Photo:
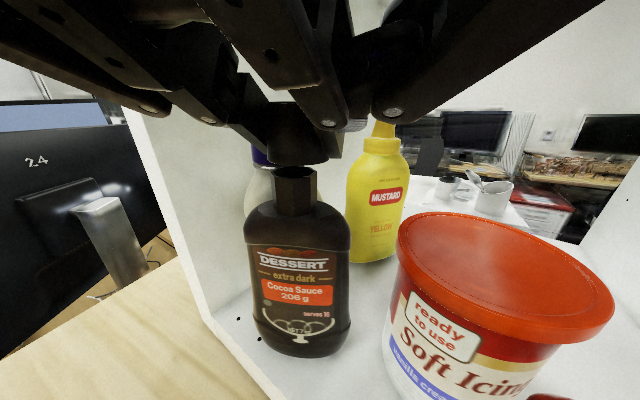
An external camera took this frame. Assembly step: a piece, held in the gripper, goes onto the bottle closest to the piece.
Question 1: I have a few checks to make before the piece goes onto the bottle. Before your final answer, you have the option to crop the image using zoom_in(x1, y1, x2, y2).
zoom_in(210, 80, 360, 230)
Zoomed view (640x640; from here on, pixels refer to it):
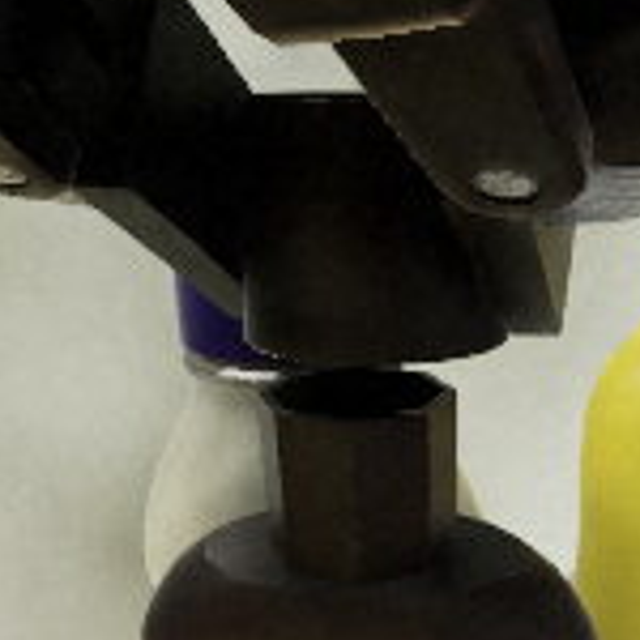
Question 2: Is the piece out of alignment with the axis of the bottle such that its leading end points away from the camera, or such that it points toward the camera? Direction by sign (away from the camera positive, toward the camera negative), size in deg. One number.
-1
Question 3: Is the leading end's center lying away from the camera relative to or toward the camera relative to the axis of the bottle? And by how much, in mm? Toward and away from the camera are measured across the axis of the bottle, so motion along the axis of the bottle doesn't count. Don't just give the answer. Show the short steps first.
Leading end at x=378, y=335, bottle at x=356, y=390
Gap along the axis ≈ 8.6 mm
Pushed straight on, it lands at x=381, y=402
Its miss has a component of 12.7 px toward the camera
Scale that way ≈ 2.26 px/mm
Offset = 12.7 / 2.26 = 5.6 mm
Final answer: Toward, 5.6 mm
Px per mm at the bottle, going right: 7.6
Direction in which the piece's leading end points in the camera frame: [-0.02, 0.91, 0.40]
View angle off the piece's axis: 78 deg
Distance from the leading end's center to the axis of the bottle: 6.4 mm
